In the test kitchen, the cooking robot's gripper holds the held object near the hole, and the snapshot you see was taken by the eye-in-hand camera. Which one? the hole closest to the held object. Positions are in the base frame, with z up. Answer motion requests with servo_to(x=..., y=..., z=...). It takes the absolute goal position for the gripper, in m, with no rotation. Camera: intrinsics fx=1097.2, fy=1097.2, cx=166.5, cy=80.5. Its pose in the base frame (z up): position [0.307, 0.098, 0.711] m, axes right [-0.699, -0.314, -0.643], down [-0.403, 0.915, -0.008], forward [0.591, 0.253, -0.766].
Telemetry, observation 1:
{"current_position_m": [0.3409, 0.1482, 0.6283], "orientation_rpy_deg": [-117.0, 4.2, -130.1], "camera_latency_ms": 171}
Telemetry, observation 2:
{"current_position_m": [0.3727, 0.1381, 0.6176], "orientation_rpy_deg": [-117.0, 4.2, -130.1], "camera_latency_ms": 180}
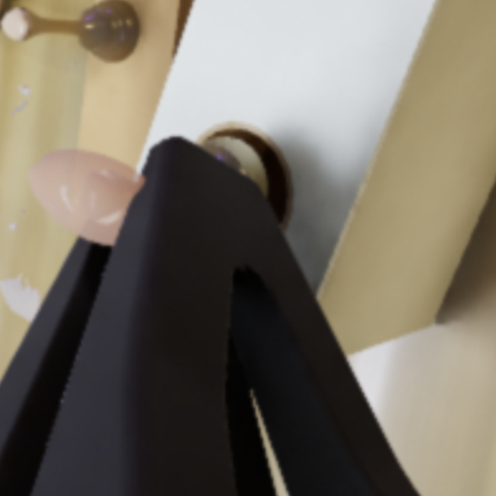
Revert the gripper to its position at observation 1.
servo_to(x=0.3409, y=0.1482, z=0.6283)
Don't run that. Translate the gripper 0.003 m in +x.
servo_to(x=0.3757, y=0.1381, z=0.6176)
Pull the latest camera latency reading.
180 ms
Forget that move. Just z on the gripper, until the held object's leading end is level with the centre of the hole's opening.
servo_to(x=0.3727, y=0.1381, z=0.6112)
